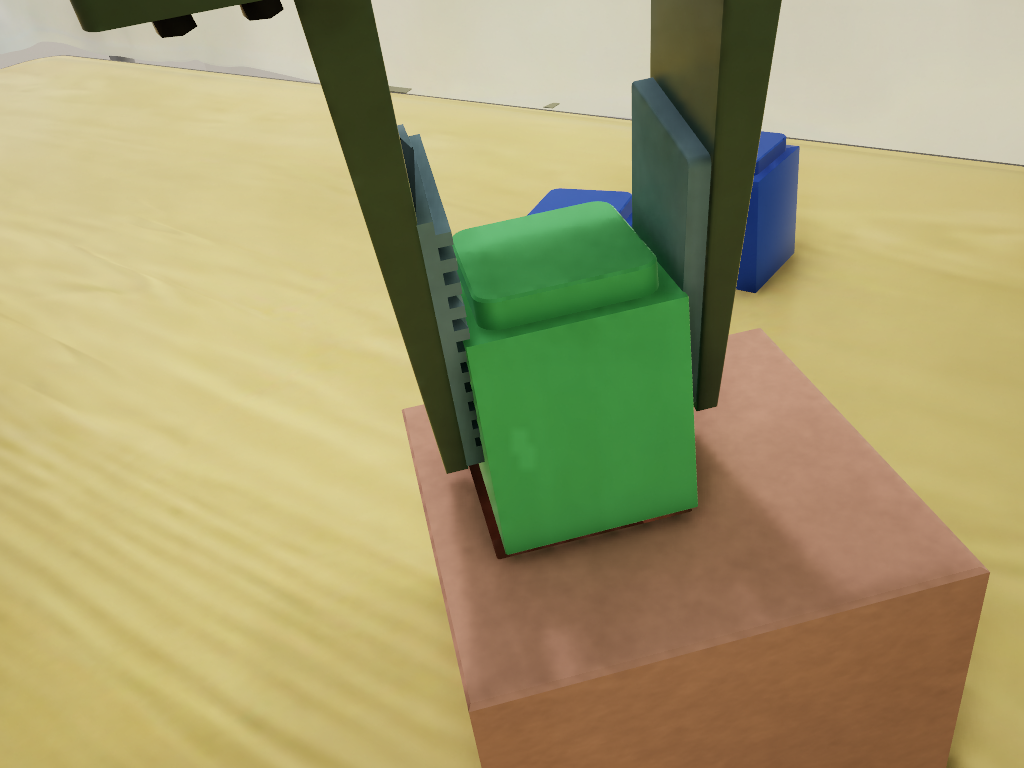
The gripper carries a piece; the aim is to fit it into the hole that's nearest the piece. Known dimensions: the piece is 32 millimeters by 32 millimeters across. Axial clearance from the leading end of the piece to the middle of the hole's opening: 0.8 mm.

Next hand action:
Move the piece 1 mm left and 1 mm away from the camera. Then push it straight in.

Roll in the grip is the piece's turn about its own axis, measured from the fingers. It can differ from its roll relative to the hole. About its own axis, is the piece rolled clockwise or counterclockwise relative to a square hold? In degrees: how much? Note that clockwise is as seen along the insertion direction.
counterclockwise, 0.1°

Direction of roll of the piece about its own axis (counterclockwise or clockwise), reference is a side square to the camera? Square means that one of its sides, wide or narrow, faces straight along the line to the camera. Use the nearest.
counterclockwise

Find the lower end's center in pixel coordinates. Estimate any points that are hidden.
x=577, y=473

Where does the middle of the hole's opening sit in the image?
x=569, y=474

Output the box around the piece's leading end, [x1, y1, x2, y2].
[472, 403, 698, 556]

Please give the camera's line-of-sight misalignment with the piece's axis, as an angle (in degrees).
51.6°

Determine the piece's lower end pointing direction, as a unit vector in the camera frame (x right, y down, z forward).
[0.14, 0.83, 0.54]

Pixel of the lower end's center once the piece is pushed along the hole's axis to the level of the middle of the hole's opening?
x=577, y=476

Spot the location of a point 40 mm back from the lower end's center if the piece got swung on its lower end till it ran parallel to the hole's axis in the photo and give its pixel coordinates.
x=555, y=267
